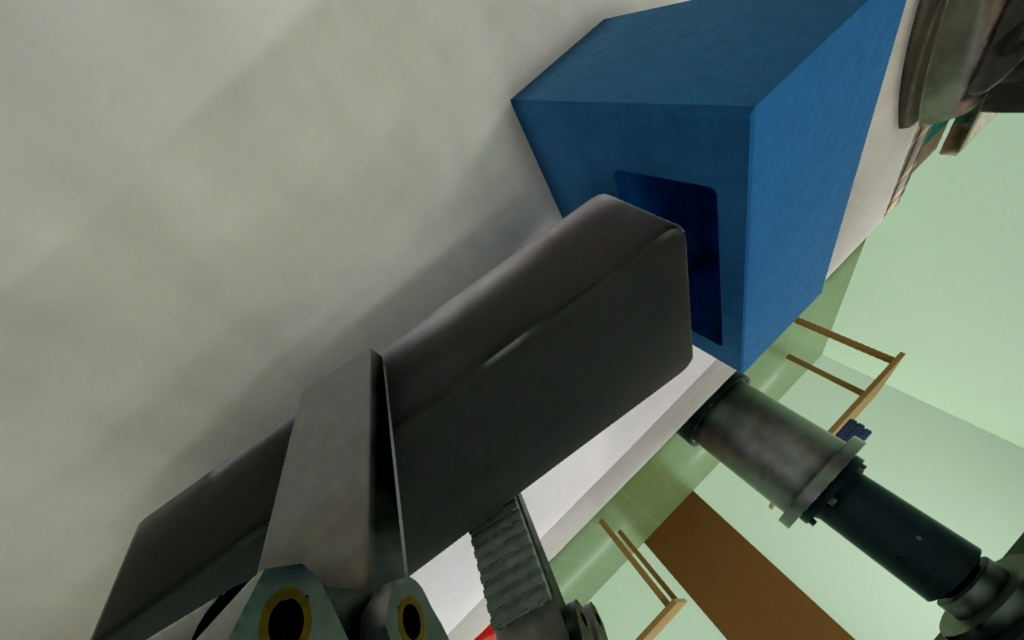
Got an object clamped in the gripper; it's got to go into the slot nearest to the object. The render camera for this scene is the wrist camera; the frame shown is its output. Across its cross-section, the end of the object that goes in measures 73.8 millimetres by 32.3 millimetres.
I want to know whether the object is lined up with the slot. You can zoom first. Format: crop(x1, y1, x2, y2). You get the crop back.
crop(250, 30, 850, 630)
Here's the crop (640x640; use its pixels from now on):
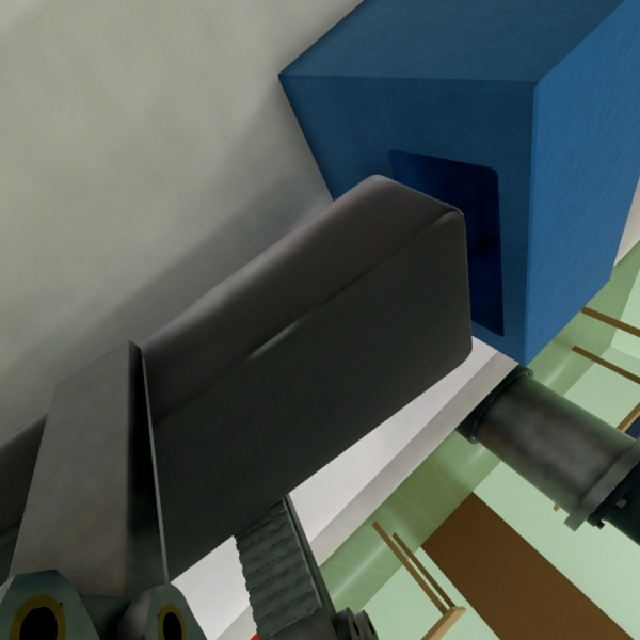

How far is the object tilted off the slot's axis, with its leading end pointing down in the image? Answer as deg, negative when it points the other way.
8

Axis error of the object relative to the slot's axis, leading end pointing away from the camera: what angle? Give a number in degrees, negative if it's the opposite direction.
-1

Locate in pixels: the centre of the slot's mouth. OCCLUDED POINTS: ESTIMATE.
x=451, y=253

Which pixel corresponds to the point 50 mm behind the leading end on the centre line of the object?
x=314, y=357

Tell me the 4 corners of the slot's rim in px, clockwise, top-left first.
x=385, y=145, x=497, y=168, x=504, y=338, x=427, y=296

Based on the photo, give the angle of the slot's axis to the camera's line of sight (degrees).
62°

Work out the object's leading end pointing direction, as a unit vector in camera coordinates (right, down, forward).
[0.81, -0.58, 0.04]

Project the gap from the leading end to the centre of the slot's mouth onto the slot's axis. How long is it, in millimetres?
8.5 mm

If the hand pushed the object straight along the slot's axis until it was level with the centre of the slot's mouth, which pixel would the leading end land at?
x=451, y=253

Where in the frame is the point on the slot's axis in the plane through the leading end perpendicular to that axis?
x=434, y=269
